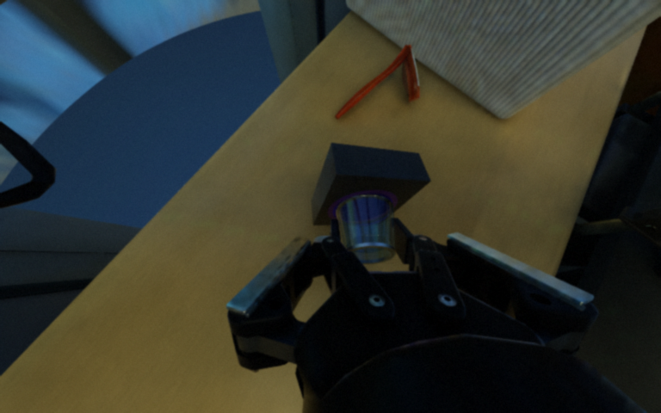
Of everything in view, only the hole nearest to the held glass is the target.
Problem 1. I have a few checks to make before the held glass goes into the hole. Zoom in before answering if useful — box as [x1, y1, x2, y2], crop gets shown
[300, 160, 430, 290]
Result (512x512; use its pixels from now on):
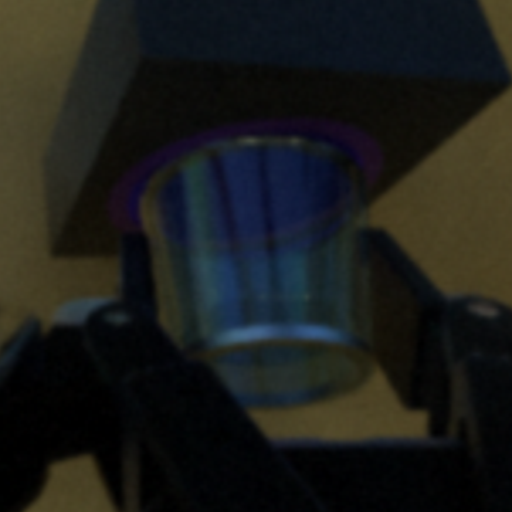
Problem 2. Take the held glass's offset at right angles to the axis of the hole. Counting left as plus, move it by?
1.4 mm
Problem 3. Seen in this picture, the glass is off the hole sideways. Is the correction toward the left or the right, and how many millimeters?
Toward the left, 1.4 mm
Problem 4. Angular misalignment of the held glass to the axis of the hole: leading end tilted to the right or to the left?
right
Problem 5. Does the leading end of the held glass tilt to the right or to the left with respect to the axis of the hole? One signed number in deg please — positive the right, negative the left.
+5
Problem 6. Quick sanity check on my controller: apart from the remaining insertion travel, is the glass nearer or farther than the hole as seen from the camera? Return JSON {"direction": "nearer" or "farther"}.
{"direction": "nearer"}
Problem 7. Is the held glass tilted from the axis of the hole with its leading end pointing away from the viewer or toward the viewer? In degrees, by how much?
away, 8 degrees
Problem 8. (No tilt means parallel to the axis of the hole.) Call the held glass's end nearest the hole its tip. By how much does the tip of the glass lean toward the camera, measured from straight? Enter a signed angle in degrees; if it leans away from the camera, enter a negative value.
-8°
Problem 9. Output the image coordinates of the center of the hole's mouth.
[243, 193]
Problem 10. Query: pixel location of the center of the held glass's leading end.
[251, 202]
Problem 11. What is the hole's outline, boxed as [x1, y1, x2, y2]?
[127, 130, 361, 241]
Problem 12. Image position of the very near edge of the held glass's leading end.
[238, 134]
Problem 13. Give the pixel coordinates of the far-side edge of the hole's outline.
[253, 236]
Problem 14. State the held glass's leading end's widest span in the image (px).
229 px
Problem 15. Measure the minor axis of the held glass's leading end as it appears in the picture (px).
122 px
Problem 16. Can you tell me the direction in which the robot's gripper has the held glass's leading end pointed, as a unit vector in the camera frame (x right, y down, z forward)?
[0.00, -0.82, 0.57]
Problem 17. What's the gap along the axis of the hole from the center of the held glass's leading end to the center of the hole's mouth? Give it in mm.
6.8 mm
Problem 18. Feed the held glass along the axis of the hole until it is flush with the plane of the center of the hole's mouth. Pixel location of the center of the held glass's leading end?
[245, 175]
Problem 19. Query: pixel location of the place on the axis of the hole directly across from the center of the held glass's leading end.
[249, 219]
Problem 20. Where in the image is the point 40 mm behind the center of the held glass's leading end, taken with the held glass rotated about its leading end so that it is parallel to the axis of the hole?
[292, 383]
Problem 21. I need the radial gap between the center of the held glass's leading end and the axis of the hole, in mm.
9.2 mm
